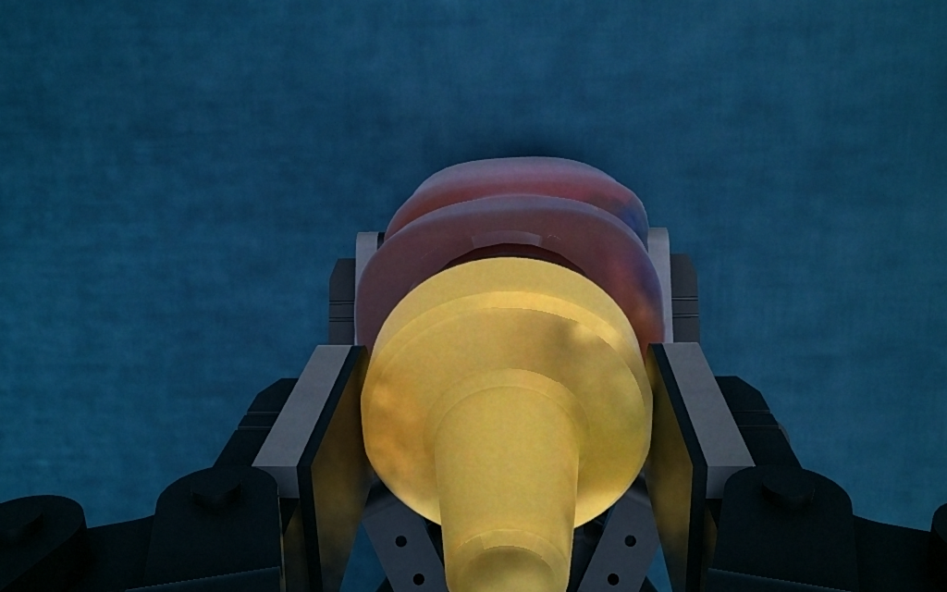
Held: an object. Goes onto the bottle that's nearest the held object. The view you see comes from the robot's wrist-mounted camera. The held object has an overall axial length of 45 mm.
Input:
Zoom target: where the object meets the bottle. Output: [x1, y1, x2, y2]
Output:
[220, 2, 810, 592]
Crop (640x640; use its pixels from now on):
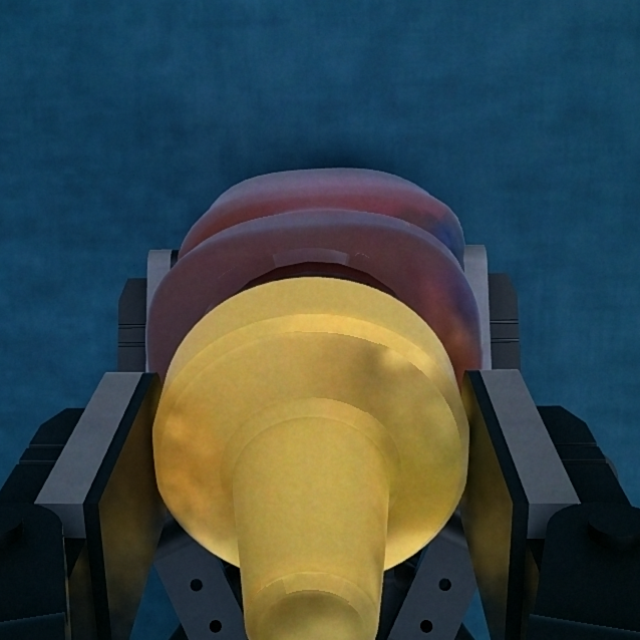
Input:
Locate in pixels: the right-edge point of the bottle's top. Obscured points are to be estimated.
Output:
(436, 395)
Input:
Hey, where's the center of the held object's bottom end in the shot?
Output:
(310, 409)
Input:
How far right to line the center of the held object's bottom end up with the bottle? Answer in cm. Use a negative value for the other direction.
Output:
+0.04
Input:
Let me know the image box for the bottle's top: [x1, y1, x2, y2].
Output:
[193, 272, 435, 504]
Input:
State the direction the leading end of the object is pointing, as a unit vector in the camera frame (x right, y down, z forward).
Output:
[0.03, -0.46, 0.89]
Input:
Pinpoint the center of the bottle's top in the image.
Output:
(313, 391)
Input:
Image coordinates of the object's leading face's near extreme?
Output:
(315, 274)
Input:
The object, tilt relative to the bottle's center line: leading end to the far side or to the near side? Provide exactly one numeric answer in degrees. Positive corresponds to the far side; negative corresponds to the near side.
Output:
-14
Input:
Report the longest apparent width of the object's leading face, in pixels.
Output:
295
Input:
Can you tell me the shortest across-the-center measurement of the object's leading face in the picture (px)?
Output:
250
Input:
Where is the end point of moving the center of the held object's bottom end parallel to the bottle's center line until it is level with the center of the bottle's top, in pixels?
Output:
(311, 389)
